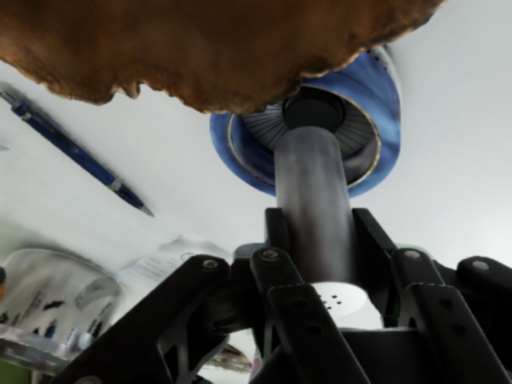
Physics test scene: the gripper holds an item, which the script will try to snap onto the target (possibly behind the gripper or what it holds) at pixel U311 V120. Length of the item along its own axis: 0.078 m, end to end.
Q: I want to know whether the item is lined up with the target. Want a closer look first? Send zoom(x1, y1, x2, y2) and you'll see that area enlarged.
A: zoom(140, 60, 450, 370)
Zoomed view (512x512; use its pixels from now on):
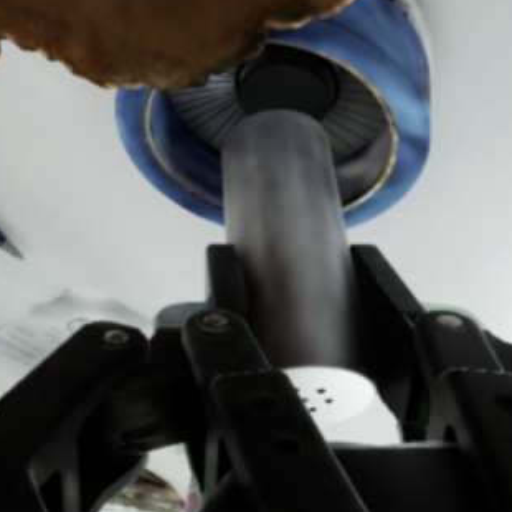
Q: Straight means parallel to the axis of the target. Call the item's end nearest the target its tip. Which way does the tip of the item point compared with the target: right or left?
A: Left
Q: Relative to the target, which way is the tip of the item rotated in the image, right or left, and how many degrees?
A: Left, 12 degrees
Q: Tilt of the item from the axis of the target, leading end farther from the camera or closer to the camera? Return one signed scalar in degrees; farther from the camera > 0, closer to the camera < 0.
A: 3
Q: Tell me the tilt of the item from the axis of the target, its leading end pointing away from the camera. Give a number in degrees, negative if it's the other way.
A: 3
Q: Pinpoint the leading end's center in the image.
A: (274, 150)
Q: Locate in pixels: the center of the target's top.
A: (283, 100)
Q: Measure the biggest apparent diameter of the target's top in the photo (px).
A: 95 px
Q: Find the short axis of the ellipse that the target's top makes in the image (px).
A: 71 px
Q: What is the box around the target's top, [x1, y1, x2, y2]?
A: [237, 62, 332, 135]
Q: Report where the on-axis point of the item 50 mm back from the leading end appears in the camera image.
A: (291, 292)
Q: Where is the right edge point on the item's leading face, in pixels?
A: (327, 152)
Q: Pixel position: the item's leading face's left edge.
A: (221, 148)
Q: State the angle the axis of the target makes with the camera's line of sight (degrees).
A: 42 degrees
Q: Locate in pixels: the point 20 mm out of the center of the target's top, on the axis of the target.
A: (274, 146)
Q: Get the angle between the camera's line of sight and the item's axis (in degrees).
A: 45 degrees
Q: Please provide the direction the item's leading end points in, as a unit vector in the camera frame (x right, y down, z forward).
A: [0.00, -0.76, 0.64]
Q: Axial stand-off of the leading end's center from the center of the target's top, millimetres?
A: 20 mm
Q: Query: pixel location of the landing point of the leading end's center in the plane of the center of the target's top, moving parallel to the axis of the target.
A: (283, 104)
